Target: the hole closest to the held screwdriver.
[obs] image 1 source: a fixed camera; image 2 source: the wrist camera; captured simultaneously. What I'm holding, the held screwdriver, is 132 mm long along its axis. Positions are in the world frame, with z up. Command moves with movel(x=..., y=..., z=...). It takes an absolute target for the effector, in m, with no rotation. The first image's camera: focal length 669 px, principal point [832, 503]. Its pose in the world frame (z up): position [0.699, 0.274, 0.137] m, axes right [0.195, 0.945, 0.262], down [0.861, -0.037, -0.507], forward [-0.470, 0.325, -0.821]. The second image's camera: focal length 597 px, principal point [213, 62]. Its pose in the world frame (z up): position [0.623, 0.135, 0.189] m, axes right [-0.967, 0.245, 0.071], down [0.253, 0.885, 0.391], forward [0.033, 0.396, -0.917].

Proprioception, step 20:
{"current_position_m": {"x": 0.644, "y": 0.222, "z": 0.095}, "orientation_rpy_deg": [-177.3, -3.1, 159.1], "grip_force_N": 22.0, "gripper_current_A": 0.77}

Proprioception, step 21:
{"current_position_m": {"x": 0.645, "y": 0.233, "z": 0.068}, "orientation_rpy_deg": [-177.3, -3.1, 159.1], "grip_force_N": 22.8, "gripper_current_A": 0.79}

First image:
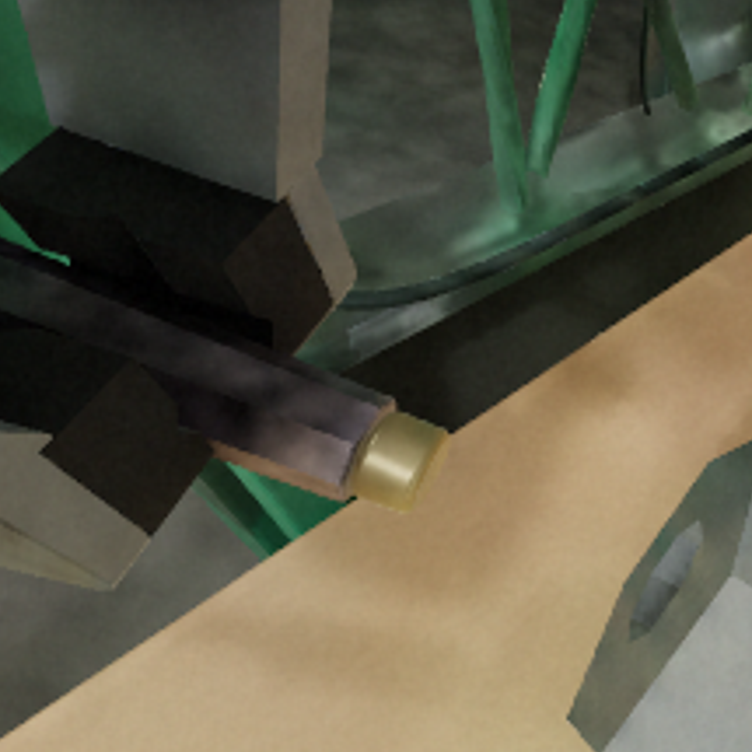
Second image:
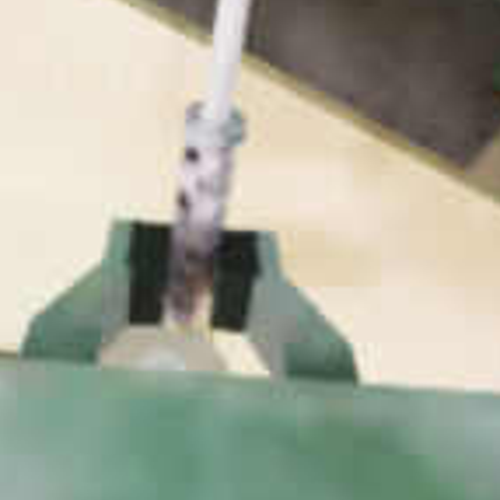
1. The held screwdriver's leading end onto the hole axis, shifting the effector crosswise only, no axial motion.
movel(x=0.647, y=0.235, z=0.074)
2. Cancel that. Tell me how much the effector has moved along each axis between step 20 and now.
{"x": 0.001, "y": 0.011, "z": -0.027}
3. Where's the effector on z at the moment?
0.068 m
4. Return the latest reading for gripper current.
0.79 A
